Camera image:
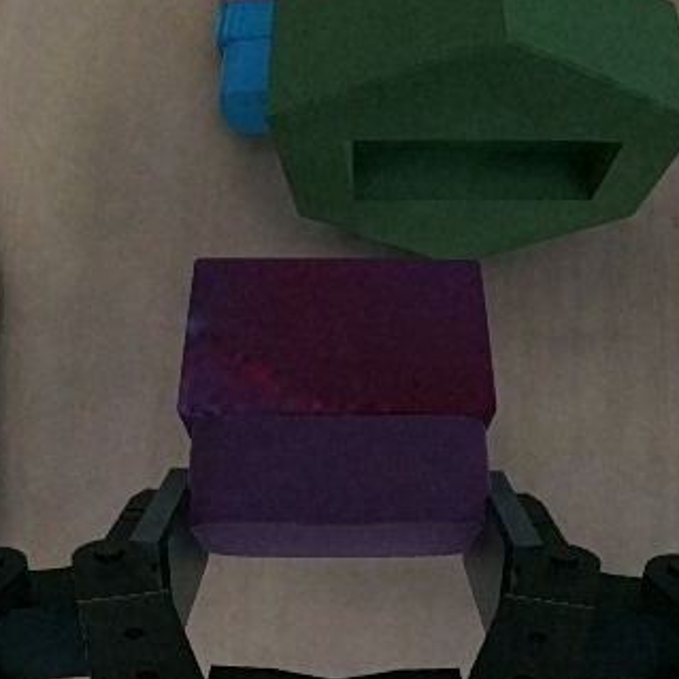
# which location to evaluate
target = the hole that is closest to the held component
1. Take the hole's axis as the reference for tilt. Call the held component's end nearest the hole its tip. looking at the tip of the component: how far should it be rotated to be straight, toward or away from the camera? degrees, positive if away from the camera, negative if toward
-16.2°
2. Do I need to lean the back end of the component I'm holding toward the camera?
No.
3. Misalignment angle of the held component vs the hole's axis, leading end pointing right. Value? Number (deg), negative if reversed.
-2.6
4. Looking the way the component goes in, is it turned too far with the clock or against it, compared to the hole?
With it
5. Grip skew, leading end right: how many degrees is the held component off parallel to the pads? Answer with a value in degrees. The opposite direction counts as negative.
-0.8
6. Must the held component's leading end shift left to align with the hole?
No
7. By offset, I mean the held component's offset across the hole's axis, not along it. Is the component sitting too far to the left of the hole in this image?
Yes
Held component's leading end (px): (337, 295)
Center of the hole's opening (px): (479, 172)
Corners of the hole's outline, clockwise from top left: (343, 141), (624, 142), (590, 201), (352, 201)
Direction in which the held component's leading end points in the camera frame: [0.00, -0.86, 0.51]
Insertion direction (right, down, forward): [0.02, -0.97, 0.25]
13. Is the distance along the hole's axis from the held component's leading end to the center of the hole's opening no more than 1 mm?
No
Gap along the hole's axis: 31.6 mm
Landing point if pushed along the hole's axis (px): (338, 171)
